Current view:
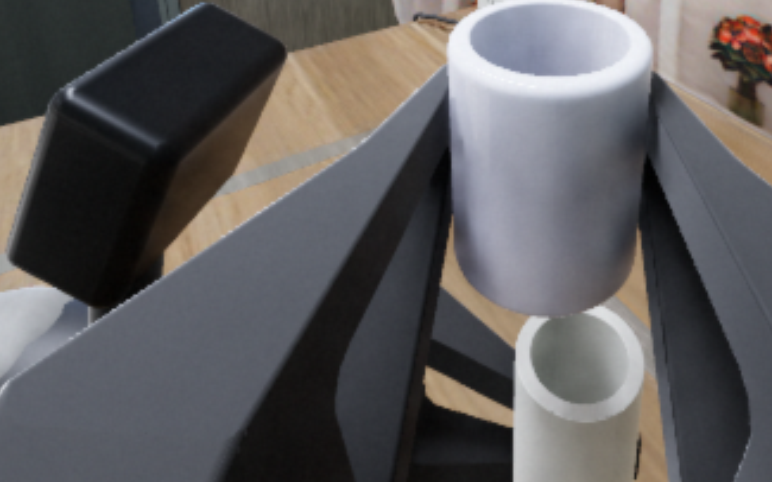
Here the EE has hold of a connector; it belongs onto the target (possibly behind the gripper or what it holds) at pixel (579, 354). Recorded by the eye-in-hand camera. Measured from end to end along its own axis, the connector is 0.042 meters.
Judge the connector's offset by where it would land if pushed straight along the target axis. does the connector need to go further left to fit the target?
no

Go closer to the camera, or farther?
Farther.

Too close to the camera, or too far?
Too close.
